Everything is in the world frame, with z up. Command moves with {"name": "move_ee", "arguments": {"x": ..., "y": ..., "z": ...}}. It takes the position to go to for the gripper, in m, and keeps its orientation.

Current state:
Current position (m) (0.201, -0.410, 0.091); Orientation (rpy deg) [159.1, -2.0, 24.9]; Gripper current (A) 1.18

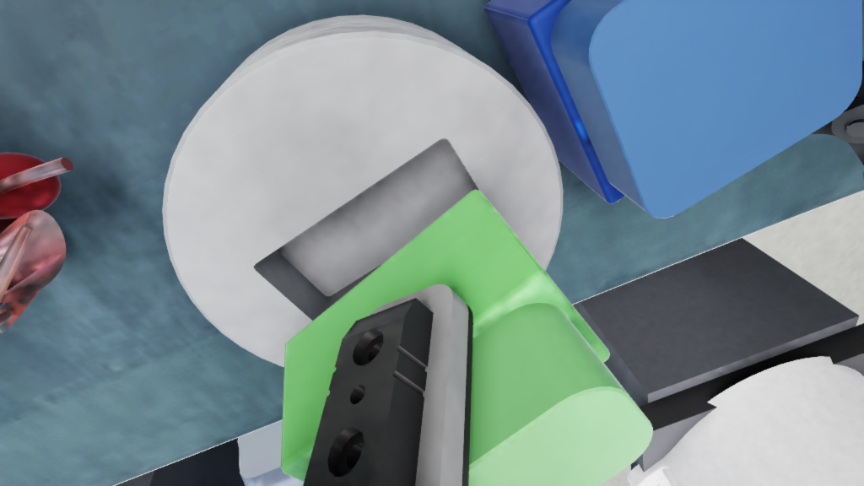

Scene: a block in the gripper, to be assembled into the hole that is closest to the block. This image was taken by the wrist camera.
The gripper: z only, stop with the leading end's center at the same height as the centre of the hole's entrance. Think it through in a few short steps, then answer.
Now at (0.201, -0.410, 0.091)
Move by (0.000, 0.000, -0.019)
x: 0.201 + 0.000 = 0.201
y: -0.410 + 0.000 = -0.410
z: 0.091 - 0.019 = 0.072
Answer: {"name": "move_ee", "arguments": {"x": 0.201, "y": -0.410, "z": 0.072}}

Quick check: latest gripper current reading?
1.18 A
